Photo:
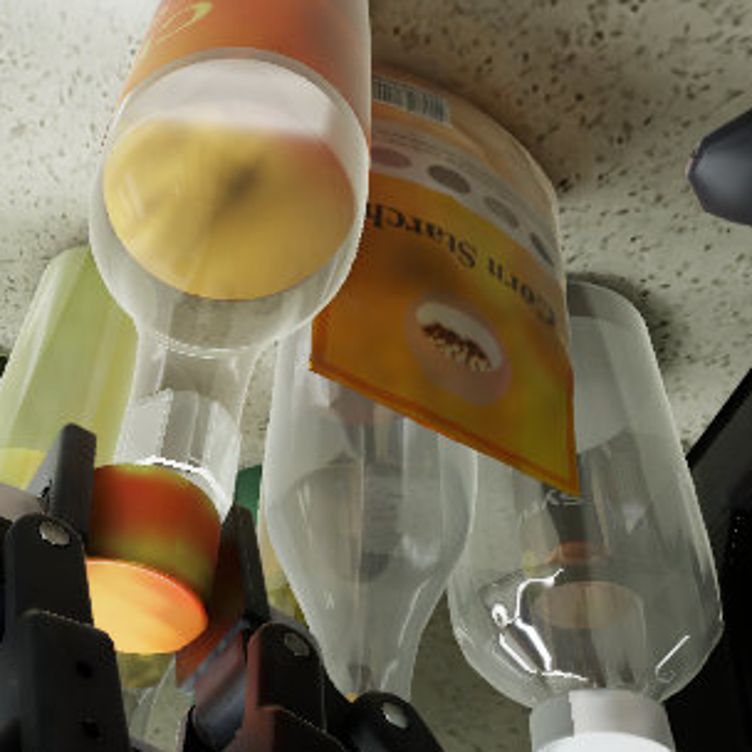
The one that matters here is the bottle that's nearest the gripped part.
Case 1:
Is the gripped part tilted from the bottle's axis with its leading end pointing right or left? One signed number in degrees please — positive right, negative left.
1
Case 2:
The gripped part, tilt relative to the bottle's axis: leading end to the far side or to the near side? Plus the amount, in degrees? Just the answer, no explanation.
near side, 2°
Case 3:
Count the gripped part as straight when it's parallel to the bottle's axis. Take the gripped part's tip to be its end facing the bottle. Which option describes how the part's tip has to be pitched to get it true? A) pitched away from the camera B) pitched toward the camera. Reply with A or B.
A
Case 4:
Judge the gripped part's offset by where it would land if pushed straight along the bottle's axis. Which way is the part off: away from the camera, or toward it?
away
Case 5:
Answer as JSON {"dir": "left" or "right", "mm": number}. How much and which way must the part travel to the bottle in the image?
{"dir": "right", "mm": 3.8}
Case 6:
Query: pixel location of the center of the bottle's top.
[165, 502]
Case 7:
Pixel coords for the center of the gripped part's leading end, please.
[143, 513]
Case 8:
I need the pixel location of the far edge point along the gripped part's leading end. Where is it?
[134, 557]
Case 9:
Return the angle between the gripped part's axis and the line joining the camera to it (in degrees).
53°
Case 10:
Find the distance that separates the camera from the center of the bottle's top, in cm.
17.1 cm
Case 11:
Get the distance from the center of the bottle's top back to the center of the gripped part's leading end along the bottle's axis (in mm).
2.6 mm
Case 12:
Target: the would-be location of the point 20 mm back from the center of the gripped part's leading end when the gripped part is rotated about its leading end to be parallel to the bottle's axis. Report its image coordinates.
[125, 596]
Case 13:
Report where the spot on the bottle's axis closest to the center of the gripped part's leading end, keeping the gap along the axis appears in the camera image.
[163, 512]
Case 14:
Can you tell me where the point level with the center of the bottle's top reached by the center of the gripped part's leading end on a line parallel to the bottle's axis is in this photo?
[145, 503]
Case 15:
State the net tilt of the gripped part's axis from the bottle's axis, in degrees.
2°
